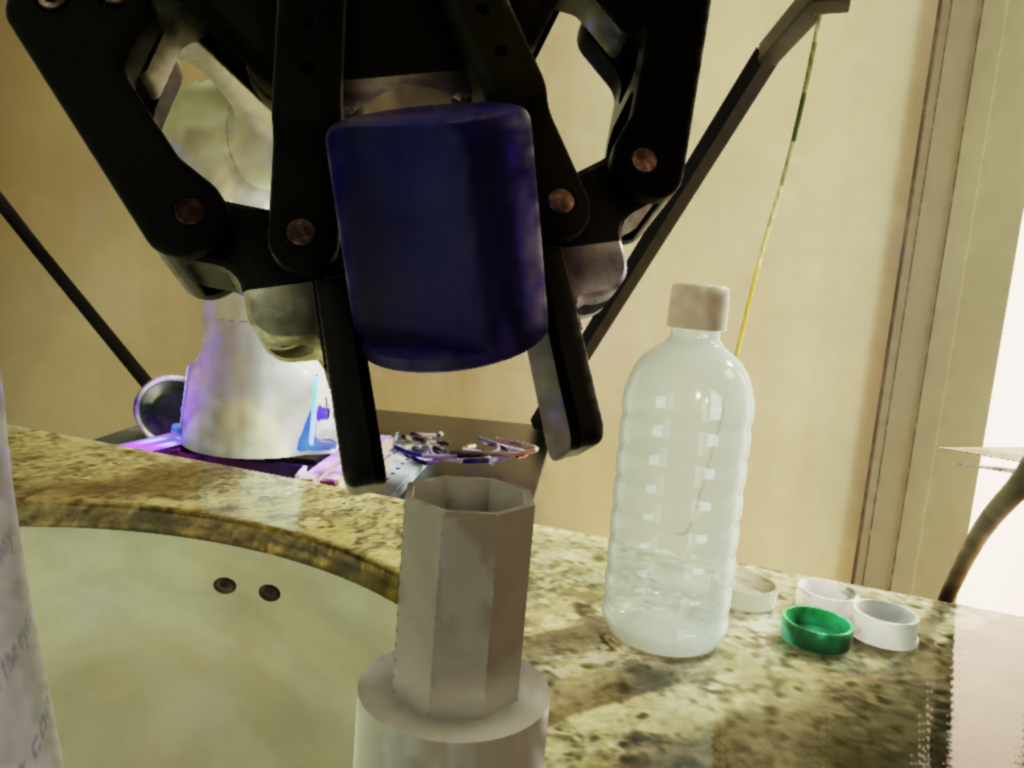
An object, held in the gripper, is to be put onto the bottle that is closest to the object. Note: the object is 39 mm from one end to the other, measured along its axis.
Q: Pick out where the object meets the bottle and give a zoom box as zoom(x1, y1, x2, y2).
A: zoom(180, 0, 750, 570)
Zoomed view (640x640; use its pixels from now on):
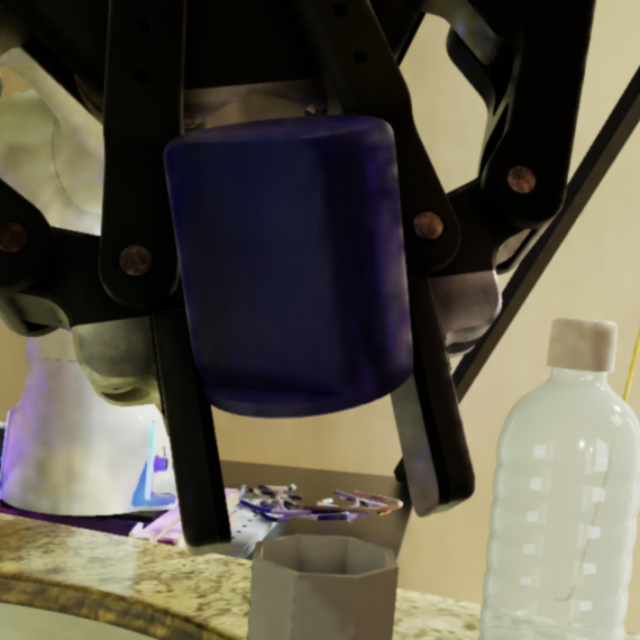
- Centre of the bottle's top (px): [325, 554]
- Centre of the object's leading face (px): [306, 374]
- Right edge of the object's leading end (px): [414, 365]
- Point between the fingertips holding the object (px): [331, 531]
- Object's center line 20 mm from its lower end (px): [292, 254]
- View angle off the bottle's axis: 74°
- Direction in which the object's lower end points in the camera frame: [0.08, 0.90, 0.42]
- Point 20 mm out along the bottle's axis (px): [335, 427]
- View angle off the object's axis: 69°
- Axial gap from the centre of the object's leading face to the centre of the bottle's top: 26.7 mm
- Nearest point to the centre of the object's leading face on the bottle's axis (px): [339, 384]
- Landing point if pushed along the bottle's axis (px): [295, 532]
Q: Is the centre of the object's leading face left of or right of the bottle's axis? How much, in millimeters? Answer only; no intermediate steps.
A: 5.1 mm left
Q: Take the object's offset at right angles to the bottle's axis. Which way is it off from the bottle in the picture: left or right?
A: Left
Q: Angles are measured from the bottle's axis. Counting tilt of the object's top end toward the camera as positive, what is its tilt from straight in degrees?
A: 17°
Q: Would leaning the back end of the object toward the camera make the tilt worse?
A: Yes
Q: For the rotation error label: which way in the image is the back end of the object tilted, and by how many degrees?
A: Left, 10°
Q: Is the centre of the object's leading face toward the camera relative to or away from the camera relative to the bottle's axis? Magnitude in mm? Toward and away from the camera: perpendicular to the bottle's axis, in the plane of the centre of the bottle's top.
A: 11.4 mm away
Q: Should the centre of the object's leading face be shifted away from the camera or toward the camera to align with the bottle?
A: Toward
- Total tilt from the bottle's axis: 19°
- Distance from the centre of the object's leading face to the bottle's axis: 12.5 mm
